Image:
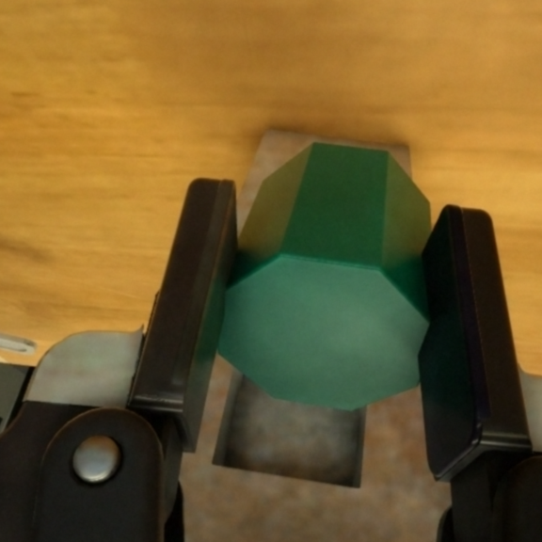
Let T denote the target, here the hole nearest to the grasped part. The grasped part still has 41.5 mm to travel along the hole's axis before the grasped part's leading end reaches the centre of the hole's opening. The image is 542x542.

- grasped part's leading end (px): (323, 334)
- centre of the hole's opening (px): (296, 401)
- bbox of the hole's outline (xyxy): [211, 327, 371, 488]
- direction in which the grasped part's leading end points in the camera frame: [-0.05, 0.77, 0.64]
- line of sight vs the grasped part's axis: 42°
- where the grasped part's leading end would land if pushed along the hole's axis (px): (315, 395)
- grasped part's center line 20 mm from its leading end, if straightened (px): (330, 290)
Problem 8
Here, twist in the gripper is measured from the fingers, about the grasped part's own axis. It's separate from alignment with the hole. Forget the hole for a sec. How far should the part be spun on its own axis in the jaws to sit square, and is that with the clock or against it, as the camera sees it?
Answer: 6 degrees against the clock
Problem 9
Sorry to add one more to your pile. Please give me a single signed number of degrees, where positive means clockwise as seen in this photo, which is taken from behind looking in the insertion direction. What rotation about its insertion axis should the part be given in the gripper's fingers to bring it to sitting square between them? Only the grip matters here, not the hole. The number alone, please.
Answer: -6
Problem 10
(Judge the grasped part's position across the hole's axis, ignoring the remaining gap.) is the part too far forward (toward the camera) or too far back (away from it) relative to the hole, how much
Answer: too far back, 2.5 mm
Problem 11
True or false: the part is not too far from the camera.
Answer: False
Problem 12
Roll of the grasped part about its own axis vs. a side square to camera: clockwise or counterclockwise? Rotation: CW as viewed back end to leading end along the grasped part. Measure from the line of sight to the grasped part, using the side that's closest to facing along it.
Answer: clockwise
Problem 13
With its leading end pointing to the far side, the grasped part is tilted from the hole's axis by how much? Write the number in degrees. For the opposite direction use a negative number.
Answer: -17
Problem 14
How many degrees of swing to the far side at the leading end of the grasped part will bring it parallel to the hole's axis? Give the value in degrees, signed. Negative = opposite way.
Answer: 17
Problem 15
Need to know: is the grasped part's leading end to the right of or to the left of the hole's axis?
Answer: right
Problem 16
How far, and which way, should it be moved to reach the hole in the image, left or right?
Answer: 5.1 mm left
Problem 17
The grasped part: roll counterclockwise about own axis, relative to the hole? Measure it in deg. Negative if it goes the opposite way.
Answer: -1
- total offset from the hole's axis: 5.7 mm
